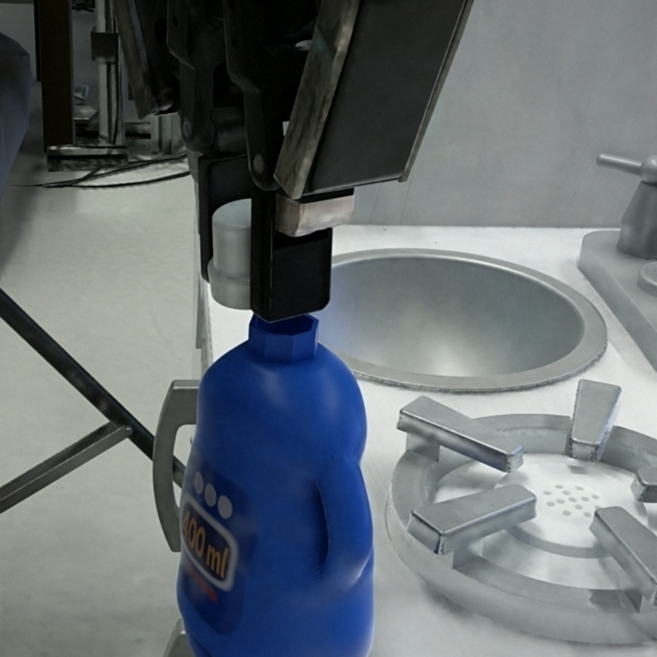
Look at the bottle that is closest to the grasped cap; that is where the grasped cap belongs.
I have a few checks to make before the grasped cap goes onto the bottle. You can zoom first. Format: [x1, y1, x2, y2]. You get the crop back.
[160, 170, 390, 400]
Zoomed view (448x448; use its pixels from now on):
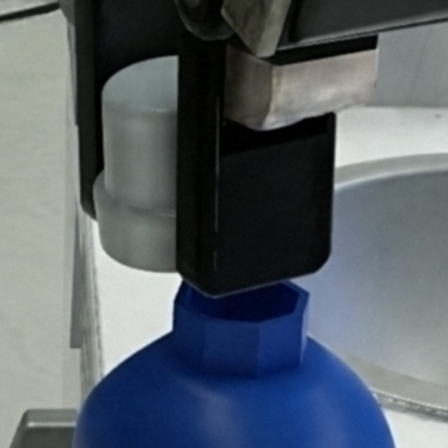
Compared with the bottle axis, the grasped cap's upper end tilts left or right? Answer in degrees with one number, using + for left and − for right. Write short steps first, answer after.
Bottom at (187, 233)
20 mm back along its center line: (173, 106)
If it were straight, that would be at (192, 101)
The difference has a component of 18.0 px left
At about 7.19 px/mm, that's 18.0 / 7.19 = 2.5 mm
Its upper end leans asin(2.5 / 20) = 7° that way, so its bottom points right
Final answer: 7
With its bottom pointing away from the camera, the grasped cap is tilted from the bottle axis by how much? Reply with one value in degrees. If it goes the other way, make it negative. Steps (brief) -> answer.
If it were straight, the grasped cap would be seen about 66° from end-on
It's seen about 62° from end-on
Its upper end leans 66 - 62 = 4° towards the camera, so its bottom points away from the camera
Final answer: 4
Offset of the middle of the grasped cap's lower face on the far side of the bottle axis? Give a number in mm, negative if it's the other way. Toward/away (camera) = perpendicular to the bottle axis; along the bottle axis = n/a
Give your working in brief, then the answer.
Bottom at (187, 233), bottle at (241, 296)
Gap along the axis ≈ 6.3 mm
Pushed straight on, it lands at (185, 273)
Its miss has a component of 20.4 px away from the camera
Scale that way ≈ 2.93 px/mm
Offset = 20.4 / 2.93 = 7.0 mm
Final answer: 7.0
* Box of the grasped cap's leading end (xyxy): [100, 192, 274, 275]
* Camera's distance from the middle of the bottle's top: 36.0 cm
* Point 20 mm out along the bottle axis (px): (247, 164)
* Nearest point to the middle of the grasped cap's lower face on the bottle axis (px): (243, 255)
